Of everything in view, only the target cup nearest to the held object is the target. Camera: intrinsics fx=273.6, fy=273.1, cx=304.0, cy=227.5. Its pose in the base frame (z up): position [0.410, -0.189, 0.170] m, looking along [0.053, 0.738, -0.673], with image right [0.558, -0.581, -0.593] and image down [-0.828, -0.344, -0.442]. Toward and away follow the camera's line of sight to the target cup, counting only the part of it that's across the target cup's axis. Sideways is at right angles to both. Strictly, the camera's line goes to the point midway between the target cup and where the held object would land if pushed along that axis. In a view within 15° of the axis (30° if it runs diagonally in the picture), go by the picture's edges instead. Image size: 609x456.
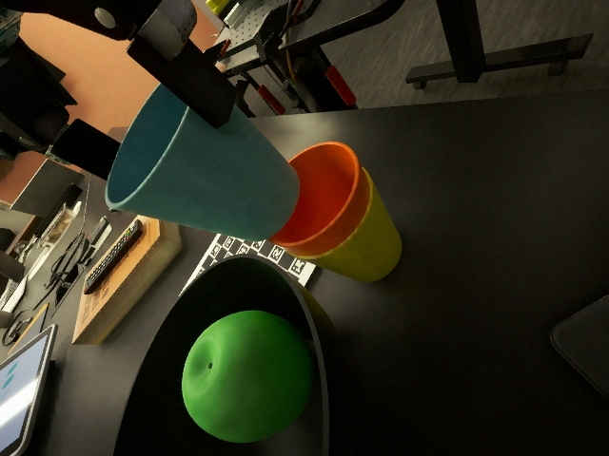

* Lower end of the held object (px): (267, 202)
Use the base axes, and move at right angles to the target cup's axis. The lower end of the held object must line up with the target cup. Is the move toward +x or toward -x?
+x
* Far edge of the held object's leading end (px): (250, 186)
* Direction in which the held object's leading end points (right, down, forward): [0.60, 0.34, 0.72]
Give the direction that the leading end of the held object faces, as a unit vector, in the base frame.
[0.09, 0.07, -0.99]
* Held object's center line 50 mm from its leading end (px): (203, 164)
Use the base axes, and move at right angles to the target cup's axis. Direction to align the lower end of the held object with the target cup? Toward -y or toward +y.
-y
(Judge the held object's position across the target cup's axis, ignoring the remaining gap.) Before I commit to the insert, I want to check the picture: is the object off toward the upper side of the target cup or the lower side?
It's off toward the lower side in the picture.
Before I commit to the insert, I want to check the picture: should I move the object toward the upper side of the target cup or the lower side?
Move it toward the upper side in the picture.
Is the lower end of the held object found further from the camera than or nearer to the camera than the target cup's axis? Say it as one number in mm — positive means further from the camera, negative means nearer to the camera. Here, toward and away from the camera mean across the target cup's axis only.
16.8
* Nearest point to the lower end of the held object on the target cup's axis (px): (299, 186)
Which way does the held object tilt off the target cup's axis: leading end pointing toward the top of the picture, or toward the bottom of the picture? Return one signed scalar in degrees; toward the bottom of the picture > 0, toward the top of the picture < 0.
-4.6
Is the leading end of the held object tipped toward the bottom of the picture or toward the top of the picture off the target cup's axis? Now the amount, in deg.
Up, 4.6°
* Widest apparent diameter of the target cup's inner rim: 115 px
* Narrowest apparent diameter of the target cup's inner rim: 70 px
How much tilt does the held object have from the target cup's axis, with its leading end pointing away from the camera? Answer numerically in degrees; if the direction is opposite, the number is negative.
4.5
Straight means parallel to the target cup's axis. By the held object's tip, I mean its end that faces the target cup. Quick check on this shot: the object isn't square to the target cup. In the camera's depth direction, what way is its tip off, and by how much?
Away from the camera, 4.5°
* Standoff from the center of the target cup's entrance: 5.0 mm
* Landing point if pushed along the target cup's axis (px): (272, 205)
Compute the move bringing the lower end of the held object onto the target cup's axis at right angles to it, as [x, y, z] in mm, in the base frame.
[18.4, -19.4, 0.0]
